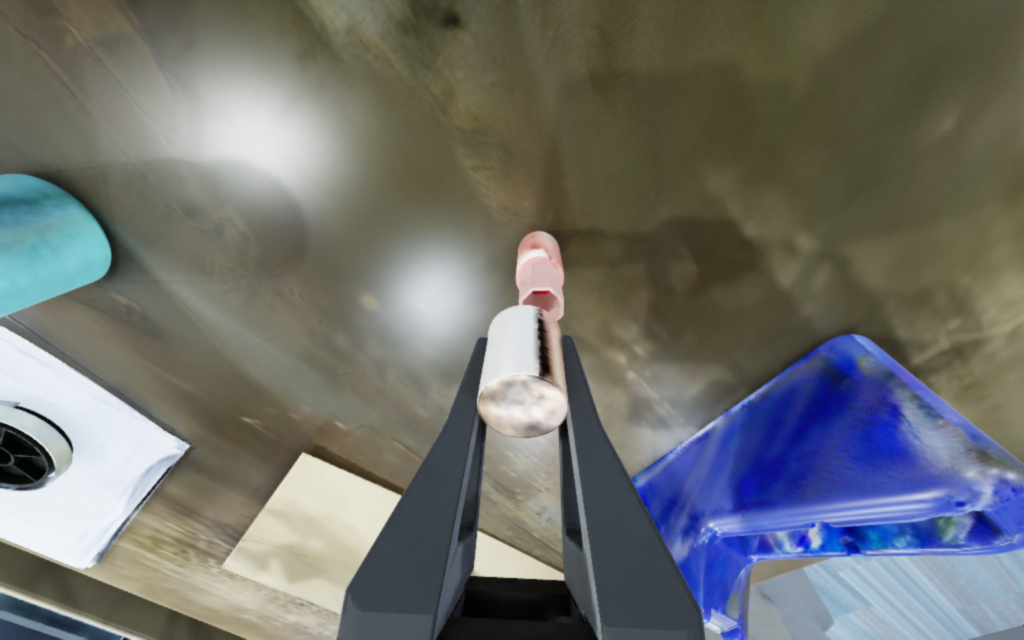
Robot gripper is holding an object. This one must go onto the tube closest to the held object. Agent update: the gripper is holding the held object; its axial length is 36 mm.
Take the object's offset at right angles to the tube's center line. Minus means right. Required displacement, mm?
-6.6 mm
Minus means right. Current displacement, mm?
6.6 mm
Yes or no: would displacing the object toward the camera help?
No
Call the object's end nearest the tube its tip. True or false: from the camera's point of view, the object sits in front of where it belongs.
True
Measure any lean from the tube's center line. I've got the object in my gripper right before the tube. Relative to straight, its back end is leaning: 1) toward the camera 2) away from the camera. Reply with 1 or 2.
2
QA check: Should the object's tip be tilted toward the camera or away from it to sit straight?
The tip should be tilted 4° away from the camera.
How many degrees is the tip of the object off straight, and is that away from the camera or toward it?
4°, toward the camera
